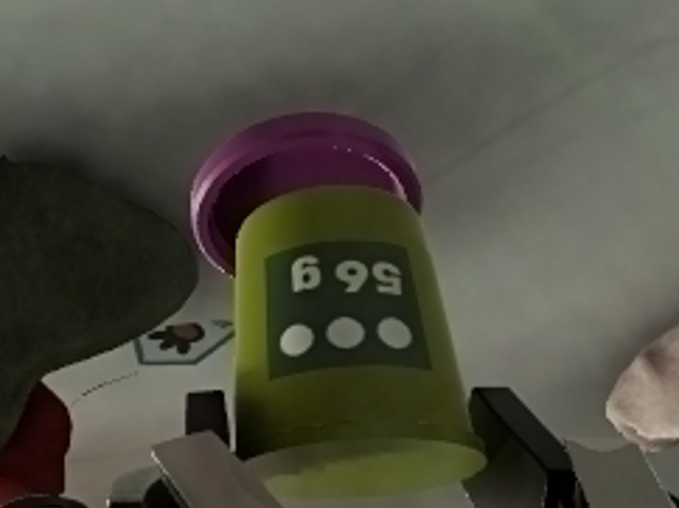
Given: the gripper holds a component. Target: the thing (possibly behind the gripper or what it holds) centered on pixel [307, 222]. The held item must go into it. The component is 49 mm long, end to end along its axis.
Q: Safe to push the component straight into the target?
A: Not yet. Tilt the component's rear end 2° right and 13° closer to the camera, pivoting on its leading end. Move the component 4.2 mm left and 9.9 mm farther from the camera. Then guide it straight in.

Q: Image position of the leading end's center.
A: (328, 233)

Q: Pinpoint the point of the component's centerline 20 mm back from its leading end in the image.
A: (335, 325)

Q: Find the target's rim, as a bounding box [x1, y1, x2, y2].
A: [210, 148, 404, 284]

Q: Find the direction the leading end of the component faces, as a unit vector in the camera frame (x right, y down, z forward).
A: [-0.03, -0.95, 0.31]

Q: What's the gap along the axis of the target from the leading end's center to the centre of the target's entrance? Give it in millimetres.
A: 12.4 mm

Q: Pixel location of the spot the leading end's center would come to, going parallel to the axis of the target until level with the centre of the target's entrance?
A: (323, 187)
